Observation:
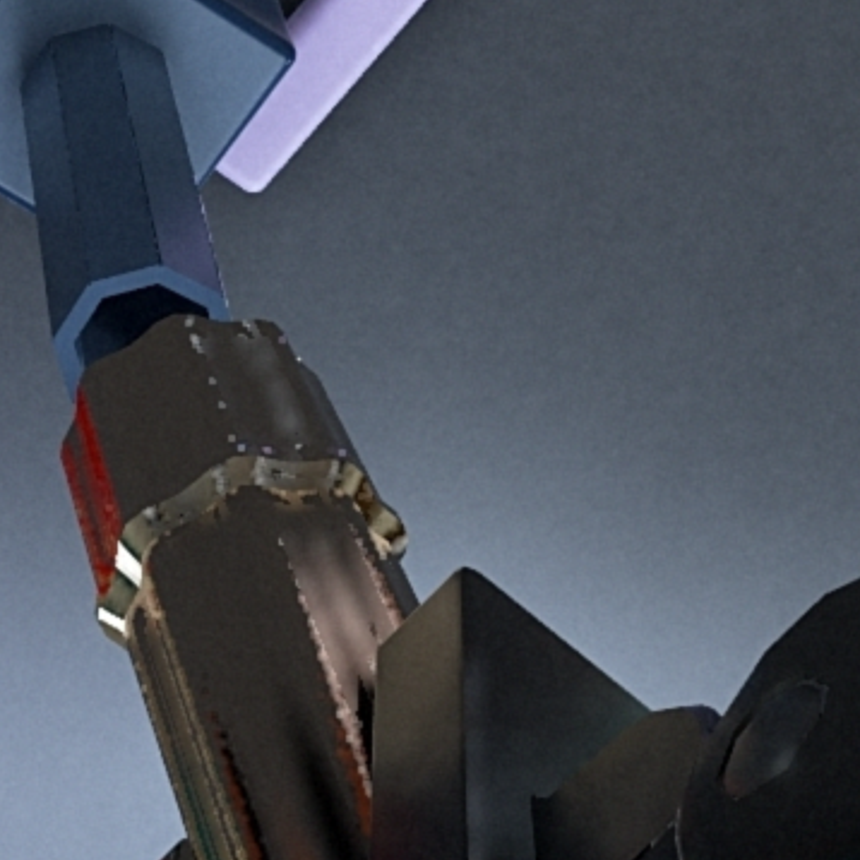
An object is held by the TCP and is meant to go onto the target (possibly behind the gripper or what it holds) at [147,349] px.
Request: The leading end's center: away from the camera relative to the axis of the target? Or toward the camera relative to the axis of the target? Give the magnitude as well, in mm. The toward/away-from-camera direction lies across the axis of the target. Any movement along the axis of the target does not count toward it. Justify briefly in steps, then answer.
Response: Leading end at [193, 421], target at [147, 349]
Gap along the axis ≈ 26.6 mm
Pushed straight on, it lands at [156, 246]
Its miss has a component of 99.3 px toward the camera
Scale that way ≈ 12.57 px/mm
Offset = 99.3 / 12.57 = 7.9 mm
Answer: Toward, 7.9 mm
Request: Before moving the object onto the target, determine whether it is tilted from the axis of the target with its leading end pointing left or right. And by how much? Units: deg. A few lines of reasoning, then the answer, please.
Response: Leading end at [193, 421]
30 mm back along its center line: [317, 736]
If it were straight, that would be at [248, 680]
The difference has a component of 57.5 px right
At about 18.52 px/mm, that's 57.5 / 18.52 = 3.1 mm
Its rear end leans asin(3.1 / 30) = 6° that way, so its leading end points left
Answer: Left, 6 deg
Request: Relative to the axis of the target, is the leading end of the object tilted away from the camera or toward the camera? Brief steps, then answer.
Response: Leading end at [193, 421]
30 mm back along its center line: [317, 736]
If it were straight, that would be at [248, 680]
The difference has a component of 74.6 px away from the camera
At about 15.17 px/mm, that's 74.6 / 15.17 = 4.9 mm
Its rear end leans asin(4.9 / 30) = 9° that way, so its leading end points toward the camera
Answer: Toward
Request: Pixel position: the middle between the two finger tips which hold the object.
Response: [425, 842]
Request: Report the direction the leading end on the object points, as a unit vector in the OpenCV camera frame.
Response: [-0.36, -0.55, 0.75]
